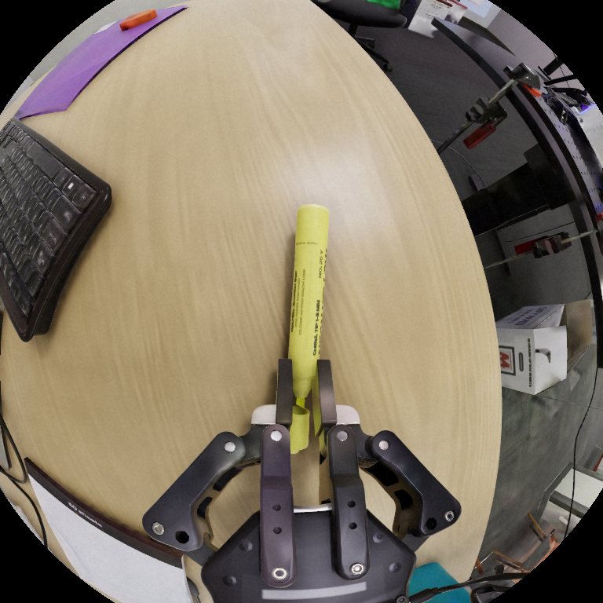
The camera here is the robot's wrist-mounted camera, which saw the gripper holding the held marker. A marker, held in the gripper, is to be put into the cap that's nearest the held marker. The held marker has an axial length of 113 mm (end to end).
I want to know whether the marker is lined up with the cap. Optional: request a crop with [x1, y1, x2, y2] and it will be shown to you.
[260, 350, 360, 450]
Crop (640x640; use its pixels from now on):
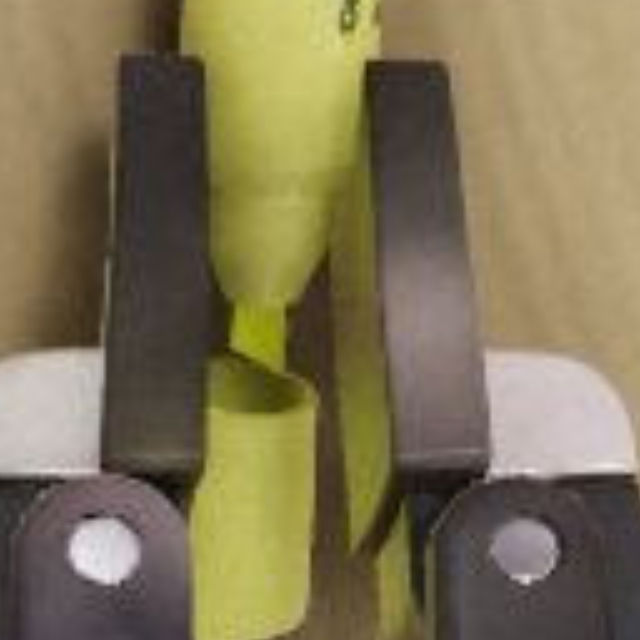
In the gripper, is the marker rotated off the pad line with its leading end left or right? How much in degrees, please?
Left, 0.3°
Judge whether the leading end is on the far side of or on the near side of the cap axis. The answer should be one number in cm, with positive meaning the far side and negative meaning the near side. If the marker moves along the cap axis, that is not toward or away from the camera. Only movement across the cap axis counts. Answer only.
0.0
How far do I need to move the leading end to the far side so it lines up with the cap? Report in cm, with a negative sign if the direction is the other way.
0.0
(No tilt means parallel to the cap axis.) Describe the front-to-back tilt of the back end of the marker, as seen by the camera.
Leaning toward the camera
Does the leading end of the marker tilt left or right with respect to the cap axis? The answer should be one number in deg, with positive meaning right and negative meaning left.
3.2
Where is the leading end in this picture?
(266, 369)
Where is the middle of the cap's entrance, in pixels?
(237, 387)
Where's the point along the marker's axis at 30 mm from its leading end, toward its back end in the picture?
(289, 53)
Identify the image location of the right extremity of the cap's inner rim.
(308, 396)
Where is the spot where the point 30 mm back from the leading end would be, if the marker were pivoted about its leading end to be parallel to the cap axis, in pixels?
(309, 48)
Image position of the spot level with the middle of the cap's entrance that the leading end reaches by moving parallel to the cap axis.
(263, 391)
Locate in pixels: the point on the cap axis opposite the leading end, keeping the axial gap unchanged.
(240, 365)
